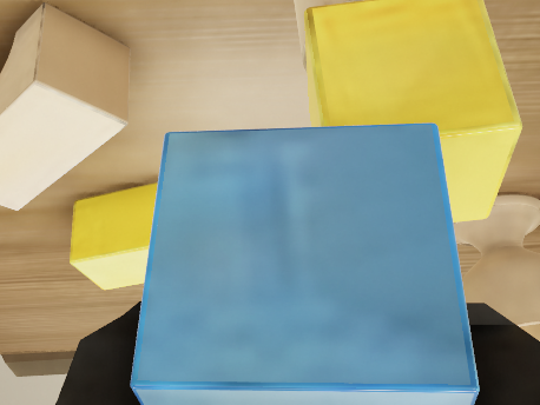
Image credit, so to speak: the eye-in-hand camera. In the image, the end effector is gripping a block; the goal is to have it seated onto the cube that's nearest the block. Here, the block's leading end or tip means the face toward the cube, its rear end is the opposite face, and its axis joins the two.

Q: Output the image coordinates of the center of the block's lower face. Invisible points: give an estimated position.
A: [308, 270]
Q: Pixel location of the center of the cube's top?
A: [414, 188]
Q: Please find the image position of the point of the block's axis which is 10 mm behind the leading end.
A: [308, 334]
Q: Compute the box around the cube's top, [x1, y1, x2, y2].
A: [321, 124, 527, 238]
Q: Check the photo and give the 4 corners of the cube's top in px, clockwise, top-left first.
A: [321, 148], [527, 124], [491, 220], [325, 238]
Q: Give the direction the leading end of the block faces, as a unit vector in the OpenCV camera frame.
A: [0.06, -0.79, 0.62]
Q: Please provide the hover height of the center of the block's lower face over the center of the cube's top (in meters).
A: 0.0163
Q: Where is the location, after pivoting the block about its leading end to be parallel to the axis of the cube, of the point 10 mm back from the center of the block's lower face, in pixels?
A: [316, 337]
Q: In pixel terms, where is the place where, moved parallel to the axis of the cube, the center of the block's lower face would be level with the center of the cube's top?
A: [296, 173]
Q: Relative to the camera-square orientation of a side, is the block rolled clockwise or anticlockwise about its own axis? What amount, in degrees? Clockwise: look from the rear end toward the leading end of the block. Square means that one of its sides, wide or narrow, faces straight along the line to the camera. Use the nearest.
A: 2 degrees anticlockwise
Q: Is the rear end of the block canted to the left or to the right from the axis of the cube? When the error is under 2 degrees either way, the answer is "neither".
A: left
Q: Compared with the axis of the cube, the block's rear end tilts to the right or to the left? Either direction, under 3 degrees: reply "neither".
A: left
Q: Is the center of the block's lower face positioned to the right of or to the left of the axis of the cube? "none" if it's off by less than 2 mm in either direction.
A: left
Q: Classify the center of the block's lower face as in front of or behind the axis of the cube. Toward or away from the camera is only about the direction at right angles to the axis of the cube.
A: in front
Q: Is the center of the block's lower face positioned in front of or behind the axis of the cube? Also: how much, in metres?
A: 0.0106 m in front
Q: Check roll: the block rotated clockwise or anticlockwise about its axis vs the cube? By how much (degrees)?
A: 1 degree clockwise
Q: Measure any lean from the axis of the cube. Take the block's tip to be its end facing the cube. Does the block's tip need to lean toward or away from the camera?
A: It needs to lean toward the camera.
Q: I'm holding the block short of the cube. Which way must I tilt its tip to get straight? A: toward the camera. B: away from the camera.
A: A
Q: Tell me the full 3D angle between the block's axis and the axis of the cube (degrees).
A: 9
